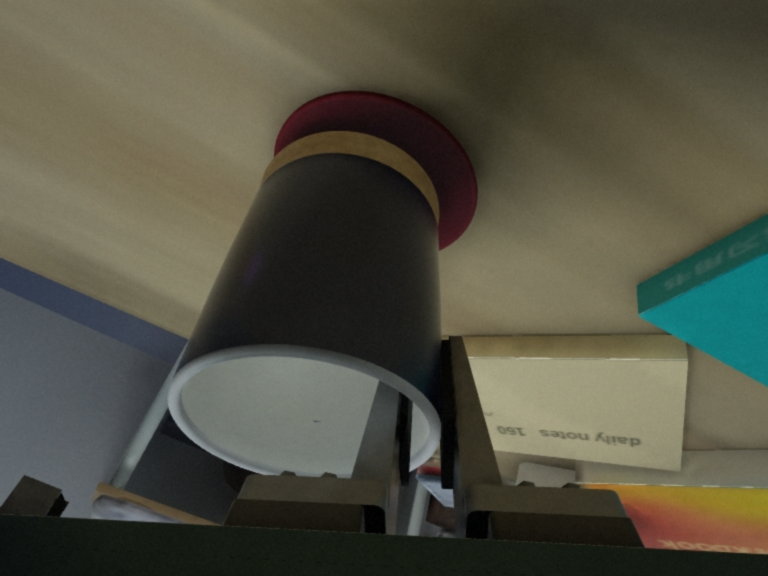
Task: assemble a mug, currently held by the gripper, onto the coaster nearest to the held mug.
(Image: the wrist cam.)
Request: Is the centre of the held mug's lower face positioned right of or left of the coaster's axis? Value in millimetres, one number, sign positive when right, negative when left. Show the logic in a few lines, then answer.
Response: Leading end at (349, 212), coaster at (372, 190)
Gap along the axis ≈ 11.9 mm
Pushed straight on, it lands at (357, 194)
Its miss has a component of 12.6 px left
Scale that way ≈ 2.29 px/mm
Offset = 12.6 / 2.29 = 5.5 mm
Final answer: -5.5

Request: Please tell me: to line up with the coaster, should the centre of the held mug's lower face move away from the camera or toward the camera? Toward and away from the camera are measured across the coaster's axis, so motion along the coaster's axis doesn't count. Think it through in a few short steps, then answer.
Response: Leading end at (349, 212), coaster at (372, 190)
Gap along the axis ≈ 11.9 mm
Pushed straight on, it lands at (357, 194)
Its miss has a component of 9.5 px away from the camera
Scale that way ≈ 1.63 px/mm
Offset = 9.5 / 1.63 = 5.8 mm
Final answer: toward

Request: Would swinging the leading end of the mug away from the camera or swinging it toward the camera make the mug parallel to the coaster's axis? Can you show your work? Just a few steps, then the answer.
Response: Leading end at (349, 212)
50 mm back along its center line: (331, 298)
If it were straight, that would be at (310, 305)
The difference has a component of 12.2 px toward the camera
At about 1.42 px/mm, that's 12.2 / 1.42 = 8.6 mm
Its back end leans asin(8.6 / 50) = 10° that way, so its leading end points away from the camera
Final answer: toward

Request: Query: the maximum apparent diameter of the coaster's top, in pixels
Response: 213 px

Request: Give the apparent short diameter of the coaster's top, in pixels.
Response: 155 px

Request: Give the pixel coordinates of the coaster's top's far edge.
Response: (347, 249)

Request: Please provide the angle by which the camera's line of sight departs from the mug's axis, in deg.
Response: 39°

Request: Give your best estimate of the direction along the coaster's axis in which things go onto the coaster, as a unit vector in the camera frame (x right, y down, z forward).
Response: [0.25, -0.78, 0.58]

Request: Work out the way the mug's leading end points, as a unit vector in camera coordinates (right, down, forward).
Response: [0.08, -0.72, 0.69]

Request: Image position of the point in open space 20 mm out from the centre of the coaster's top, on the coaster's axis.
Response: (359, 222)

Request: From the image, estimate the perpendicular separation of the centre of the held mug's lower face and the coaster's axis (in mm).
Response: 8.0 mm
